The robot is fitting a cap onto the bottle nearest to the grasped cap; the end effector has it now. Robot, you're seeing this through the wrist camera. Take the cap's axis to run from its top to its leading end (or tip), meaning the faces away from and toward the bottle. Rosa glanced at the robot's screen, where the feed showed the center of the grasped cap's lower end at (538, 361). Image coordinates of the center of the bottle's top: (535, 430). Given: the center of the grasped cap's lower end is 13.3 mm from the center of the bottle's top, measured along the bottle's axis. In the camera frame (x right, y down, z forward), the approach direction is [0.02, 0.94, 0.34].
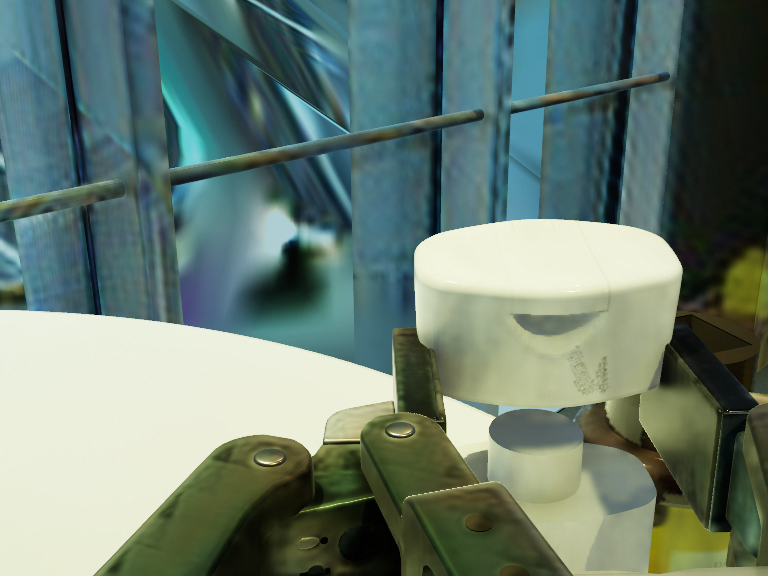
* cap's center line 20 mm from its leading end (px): (544, 268)
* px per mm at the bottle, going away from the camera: 2.5
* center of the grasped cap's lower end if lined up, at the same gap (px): (538, 367)
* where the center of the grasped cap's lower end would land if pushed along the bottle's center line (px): (535, 423)

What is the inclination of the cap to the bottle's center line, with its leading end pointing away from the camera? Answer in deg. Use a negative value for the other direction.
8

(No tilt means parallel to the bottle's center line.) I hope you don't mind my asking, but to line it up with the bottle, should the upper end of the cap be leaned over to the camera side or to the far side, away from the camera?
Far side

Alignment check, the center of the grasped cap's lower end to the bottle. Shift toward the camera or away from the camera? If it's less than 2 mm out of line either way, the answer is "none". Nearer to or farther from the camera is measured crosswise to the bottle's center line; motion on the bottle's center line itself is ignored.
toward

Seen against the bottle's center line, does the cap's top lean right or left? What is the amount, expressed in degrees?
right, 1°
